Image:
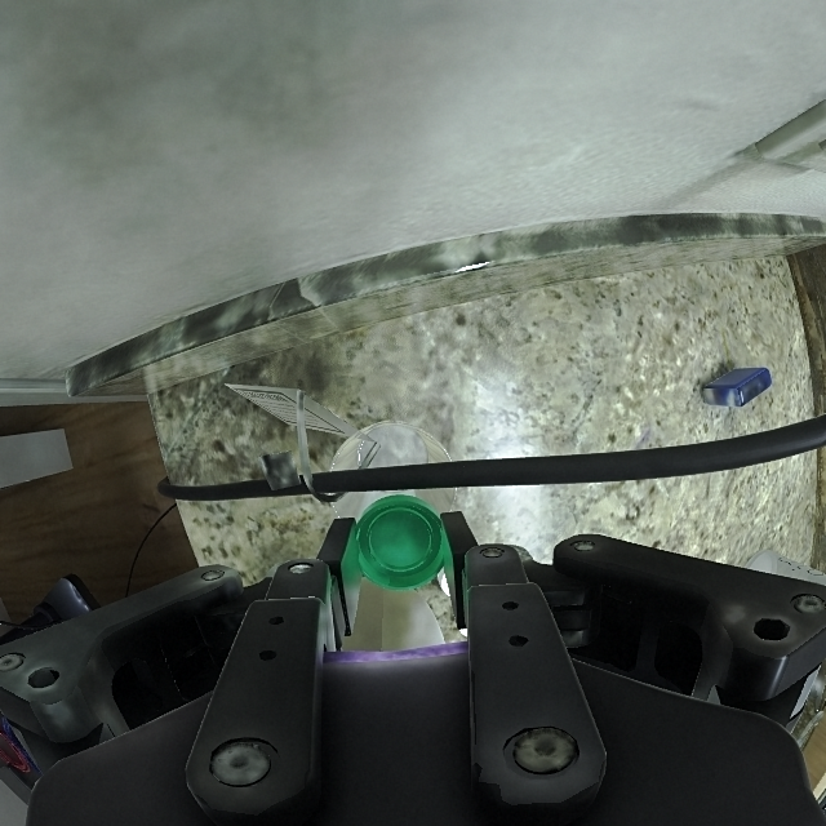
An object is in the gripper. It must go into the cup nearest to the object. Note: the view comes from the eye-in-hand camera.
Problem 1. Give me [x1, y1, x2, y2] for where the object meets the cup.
[250, 380, 540, 670]
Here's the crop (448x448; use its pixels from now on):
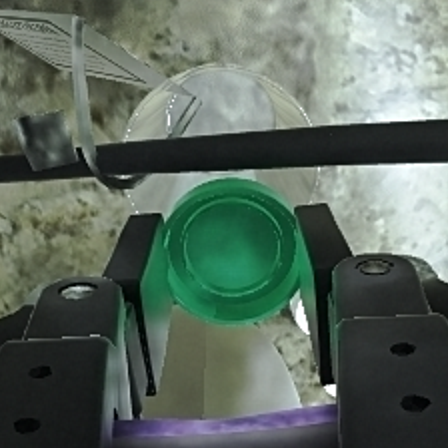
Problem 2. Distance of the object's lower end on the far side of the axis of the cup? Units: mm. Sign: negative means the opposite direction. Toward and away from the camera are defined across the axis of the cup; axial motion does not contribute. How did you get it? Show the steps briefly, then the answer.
Leading end at [231, 244], cup at [220, 166]
Gap along the axis ≈ 32.2 mm
Pushed straight in, it lands at [229, 201]
Its miss has a component of 34.8 px away from the camera
Scale that way ≈ 3.67 px/mm
Offset = 34.8 / 3.67 = 9.5 mm
Answer: 9.5
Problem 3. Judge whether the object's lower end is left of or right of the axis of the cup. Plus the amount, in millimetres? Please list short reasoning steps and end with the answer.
Leading end at [231, 244], cup at [220, 166]
Gap along the axis ≈ 32.2 mm
Pushed straight in, it lands at [229, 201]
Its miss has a component of 9.2 px right
Scale that way ≈ 3.84 px/mm
Offset = 9.2 / 3.84 = 2.4 mm
Answer: 2.4 mm right
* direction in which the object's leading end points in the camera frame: [-0.03, -0.02, 1.00]
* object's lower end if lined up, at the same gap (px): [219, 202]
